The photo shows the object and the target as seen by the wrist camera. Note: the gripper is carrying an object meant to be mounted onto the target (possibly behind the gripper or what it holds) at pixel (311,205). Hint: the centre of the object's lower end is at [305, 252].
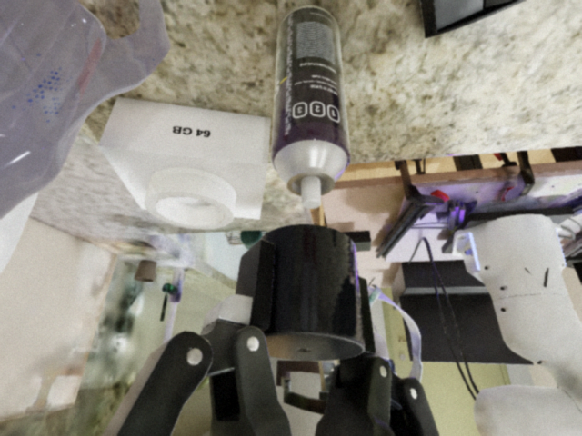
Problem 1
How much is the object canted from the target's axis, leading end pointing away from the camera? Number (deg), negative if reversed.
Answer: 11.0

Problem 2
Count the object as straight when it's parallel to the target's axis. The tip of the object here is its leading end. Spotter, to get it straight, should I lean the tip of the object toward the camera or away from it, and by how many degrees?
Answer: Toward the camera, 11.0°

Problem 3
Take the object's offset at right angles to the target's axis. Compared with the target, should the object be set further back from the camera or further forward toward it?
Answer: Further back

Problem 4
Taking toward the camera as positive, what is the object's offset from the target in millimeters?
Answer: 9.7 mm
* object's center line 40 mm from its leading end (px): [304, 331]
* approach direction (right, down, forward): [0.02, -0.90, 0.43]
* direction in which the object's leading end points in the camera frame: [0.05, -0.81, 0.59]
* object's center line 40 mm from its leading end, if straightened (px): [305, 334]
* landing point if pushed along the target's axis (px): [305, 197]
